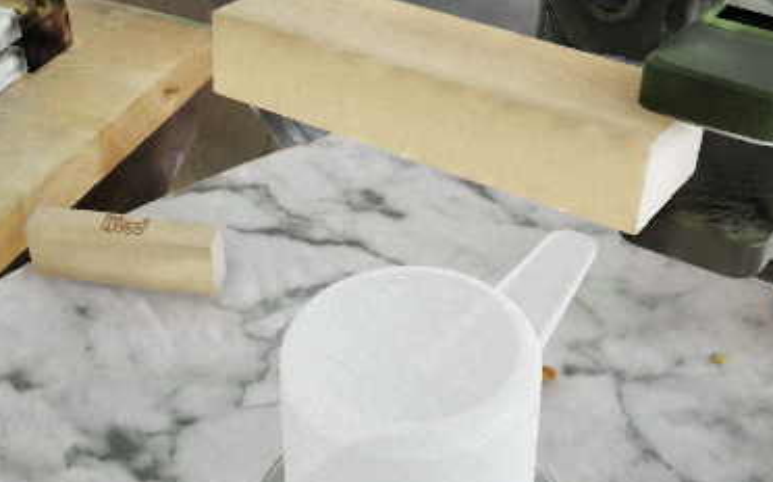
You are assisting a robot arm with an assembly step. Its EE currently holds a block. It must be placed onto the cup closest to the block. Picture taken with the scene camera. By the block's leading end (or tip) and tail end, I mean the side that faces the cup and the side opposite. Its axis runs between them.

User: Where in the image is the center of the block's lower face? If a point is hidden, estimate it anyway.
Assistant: (444, 131)
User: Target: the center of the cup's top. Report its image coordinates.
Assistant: (410, 341)
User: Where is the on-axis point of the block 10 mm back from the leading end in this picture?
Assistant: (450, 73)
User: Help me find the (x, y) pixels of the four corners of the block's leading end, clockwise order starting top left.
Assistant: (211, 92), (297, 49), (695, 172), (635, 238)
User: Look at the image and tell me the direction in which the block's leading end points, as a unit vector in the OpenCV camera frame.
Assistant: [-0.06, 0.86, 0.50]
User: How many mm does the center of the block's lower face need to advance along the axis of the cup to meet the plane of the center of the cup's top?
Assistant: 34.4 mm
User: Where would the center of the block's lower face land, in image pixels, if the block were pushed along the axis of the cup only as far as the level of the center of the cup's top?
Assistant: (439, 292)
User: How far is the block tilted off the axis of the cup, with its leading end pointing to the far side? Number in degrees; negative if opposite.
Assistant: -8.4
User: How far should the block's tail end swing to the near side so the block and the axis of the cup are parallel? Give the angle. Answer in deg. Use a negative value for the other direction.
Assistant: +8.4
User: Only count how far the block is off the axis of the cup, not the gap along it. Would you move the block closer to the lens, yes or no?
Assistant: Yes
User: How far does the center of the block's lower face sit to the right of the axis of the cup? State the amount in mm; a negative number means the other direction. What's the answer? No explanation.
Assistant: +4.8
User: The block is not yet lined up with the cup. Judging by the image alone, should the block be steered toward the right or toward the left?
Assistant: Toward the left
